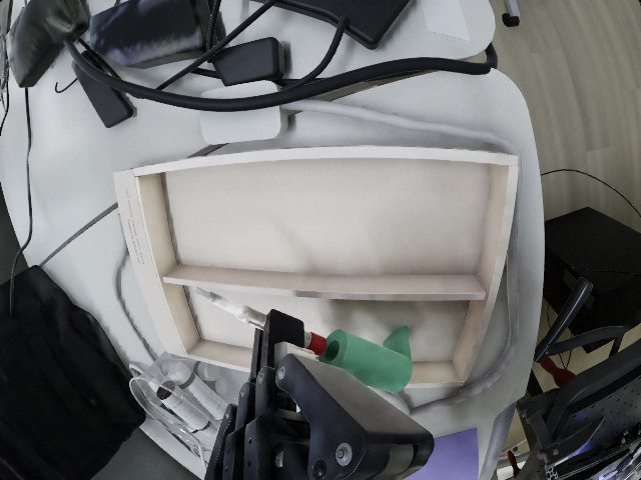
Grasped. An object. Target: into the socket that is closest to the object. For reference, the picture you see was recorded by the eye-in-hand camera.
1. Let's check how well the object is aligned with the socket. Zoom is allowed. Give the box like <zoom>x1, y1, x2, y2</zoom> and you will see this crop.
<zoom>280, 310, 390, 420</zoom>
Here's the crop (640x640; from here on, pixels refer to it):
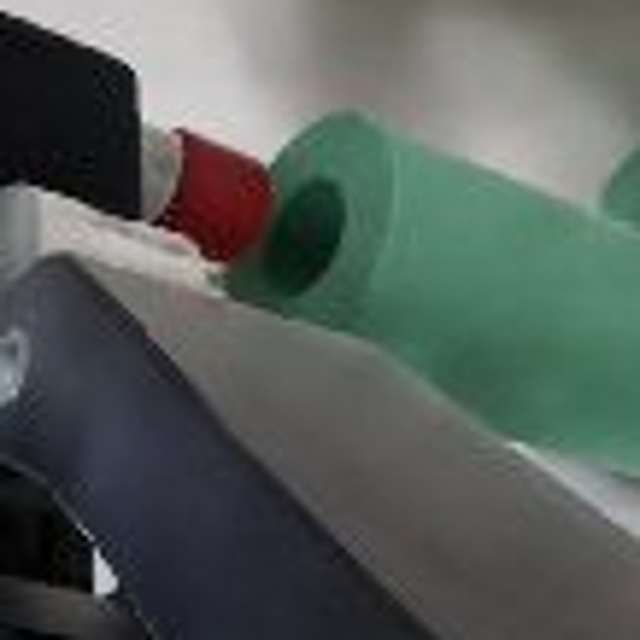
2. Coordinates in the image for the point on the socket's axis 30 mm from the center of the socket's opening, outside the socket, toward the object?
(43, 131)
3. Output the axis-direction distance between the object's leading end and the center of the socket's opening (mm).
2 mm
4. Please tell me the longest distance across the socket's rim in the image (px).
129 px
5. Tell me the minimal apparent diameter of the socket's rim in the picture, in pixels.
69 px
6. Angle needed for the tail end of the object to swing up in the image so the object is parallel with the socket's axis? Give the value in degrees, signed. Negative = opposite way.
0
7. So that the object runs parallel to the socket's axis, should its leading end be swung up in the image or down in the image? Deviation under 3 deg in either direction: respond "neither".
neither
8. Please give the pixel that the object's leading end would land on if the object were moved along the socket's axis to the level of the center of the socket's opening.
(269, 224)
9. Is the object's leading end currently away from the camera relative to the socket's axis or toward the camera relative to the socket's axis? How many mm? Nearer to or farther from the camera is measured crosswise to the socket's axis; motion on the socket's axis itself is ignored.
away, 7 mm
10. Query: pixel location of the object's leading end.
(250, 216)
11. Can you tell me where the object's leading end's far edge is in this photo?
(225, 207)
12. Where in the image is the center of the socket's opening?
(304, 237)
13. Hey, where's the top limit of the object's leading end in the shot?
(271, 165)
